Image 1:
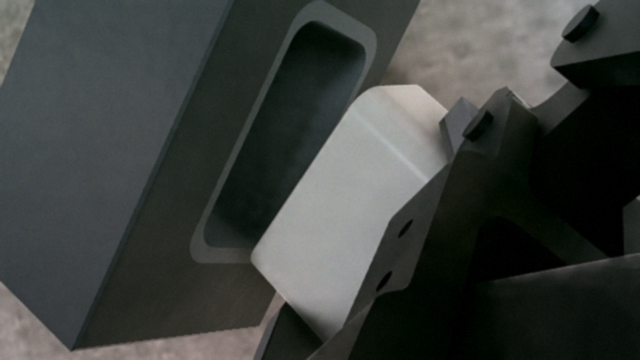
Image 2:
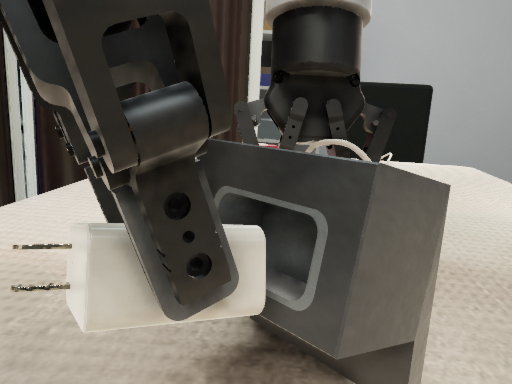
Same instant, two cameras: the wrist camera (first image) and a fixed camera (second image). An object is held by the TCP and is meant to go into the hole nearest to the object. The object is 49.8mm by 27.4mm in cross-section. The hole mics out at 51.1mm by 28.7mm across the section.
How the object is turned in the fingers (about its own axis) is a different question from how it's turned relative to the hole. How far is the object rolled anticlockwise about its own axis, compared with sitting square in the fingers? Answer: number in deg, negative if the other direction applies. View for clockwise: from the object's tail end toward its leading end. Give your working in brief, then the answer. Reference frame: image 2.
Across its leading end, its midline runs from (230, 303) to (231, 224)
Square in the fingers, that would run from (227, 301) to (235, 225)
So it's rolled about 11° anticlockwise
So: +11
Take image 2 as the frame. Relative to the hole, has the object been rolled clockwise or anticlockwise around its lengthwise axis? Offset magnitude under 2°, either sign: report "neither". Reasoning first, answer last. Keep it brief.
Across its leading end, its midline runs from (230, 303) to (231, 224)
Matched to the hole, that would run from (227, 301) to (235, 225)
So it's rolled about 12° anticlockwise
So: Anticlockwise
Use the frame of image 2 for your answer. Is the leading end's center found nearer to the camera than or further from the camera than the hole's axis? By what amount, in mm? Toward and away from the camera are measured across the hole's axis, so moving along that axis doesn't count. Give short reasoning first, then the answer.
Image 2: leading end at (231, 263), hole at (257, 241)
Image 1: leading end at (332, 174), hole at (288, 143)
Let g be the gap along the axis, d the offset away from image 2's camera, and s the offset downward in image 2
s ≈ 8.1 mm
In image 2 it looks 8.6 mm out along the axis: 0.72 g + 0.69 d - 0.03 s = 8.6
In image 1 it looks 0.8 mm across the axis (down is positive): 0.91 d - 0.41 s = 0.8
Solving: g = 7.9 mm, d = 4.5 mm
So: 4.5 mm further
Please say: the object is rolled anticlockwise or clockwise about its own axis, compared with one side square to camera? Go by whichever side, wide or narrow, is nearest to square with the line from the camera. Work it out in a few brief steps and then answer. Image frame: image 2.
Across its leading end, its midline runs from (230, 303) to (231, 224)
Square to the camera, that would run from (232, 304) to (230, 224)
So it's rolled about 6° clockwise
So: Clockwise
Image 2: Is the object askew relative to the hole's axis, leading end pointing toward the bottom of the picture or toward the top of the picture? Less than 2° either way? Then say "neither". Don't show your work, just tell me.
Up
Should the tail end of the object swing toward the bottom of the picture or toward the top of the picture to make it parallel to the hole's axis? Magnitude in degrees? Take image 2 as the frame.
3° up
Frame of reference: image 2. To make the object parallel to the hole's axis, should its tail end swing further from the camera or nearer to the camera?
Nearer
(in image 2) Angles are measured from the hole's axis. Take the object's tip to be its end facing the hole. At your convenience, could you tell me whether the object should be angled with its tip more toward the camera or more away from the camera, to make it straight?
Away
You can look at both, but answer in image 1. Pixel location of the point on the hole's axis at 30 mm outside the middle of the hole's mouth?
(400, 210)
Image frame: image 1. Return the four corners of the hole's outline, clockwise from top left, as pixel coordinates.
(304, 12), (373, 50), (275, 249), (194, 246)
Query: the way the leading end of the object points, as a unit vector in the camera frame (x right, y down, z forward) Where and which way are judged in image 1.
[-0.66, -0.67, 0.34]
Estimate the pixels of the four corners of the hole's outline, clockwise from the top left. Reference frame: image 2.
(222, 190), (321, 217), (301, 306), (207, 259)
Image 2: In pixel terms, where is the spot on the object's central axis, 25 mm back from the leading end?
(160, 266)
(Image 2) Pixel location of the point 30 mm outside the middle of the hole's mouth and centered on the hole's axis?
(187, 237)
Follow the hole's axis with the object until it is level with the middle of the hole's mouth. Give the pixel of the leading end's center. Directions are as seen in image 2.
(248, 264)
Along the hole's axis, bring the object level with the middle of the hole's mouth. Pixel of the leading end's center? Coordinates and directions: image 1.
(306, 158)
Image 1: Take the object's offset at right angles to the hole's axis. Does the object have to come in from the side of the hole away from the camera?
Yes
